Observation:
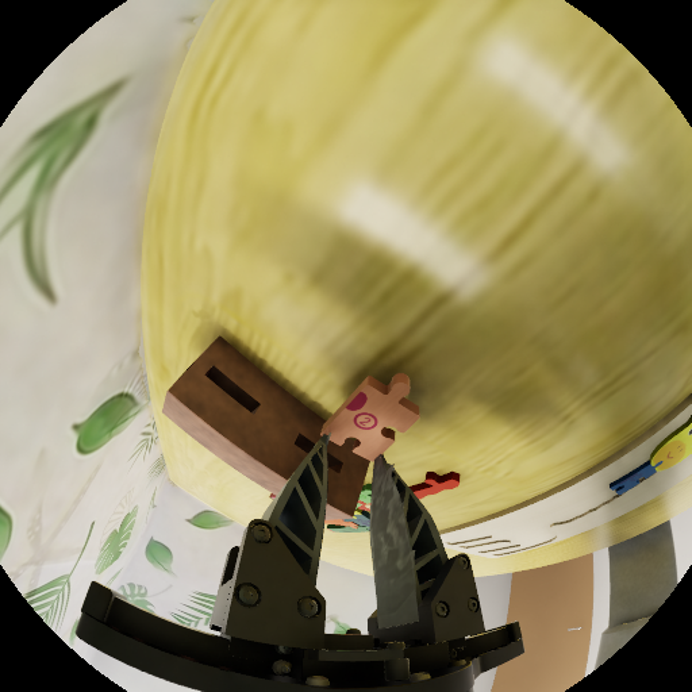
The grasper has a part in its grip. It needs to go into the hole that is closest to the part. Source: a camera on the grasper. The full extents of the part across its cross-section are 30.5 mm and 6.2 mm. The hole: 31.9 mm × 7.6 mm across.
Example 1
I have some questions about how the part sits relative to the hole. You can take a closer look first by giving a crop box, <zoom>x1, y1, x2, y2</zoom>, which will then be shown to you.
<zoom>280, 360, 490, 570</zoom>
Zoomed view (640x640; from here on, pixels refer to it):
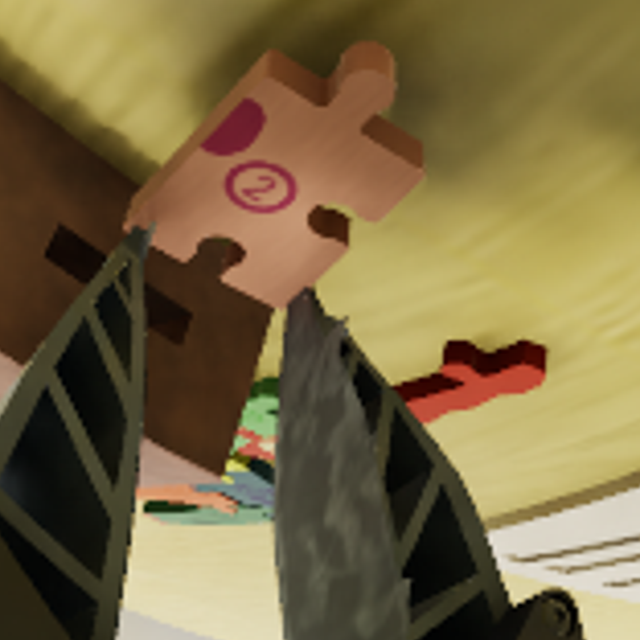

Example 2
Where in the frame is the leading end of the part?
[207, 258]

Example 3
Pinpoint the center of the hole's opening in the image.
[121, 287]

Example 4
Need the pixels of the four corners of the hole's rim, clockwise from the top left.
[59, 222], [193, 313], [181, 347], [42, 256]

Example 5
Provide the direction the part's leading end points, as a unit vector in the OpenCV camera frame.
[-0.52, 0.69, 0.50]

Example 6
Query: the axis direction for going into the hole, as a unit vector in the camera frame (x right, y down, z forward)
[-0.61, 0.49, 0.62]

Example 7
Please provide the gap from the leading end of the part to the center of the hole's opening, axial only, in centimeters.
2.41 cm

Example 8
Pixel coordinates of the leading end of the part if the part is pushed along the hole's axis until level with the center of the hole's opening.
[124, 289]

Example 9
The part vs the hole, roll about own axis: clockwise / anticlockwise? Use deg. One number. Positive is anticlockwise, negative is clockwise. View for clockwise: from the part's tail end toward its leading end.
1

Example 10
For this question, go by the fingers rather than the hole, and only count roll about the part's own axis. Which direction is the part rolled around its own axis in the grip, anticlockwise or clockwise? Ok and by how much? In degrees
clockwise, 6 deg

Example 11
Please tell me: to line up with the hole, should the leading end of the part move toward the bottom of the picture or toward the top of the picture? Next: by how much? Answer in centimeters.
up, 0.06 cm

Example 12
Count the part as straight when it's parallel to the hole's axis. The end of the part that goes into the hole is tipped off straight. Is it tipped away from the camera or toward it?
toward
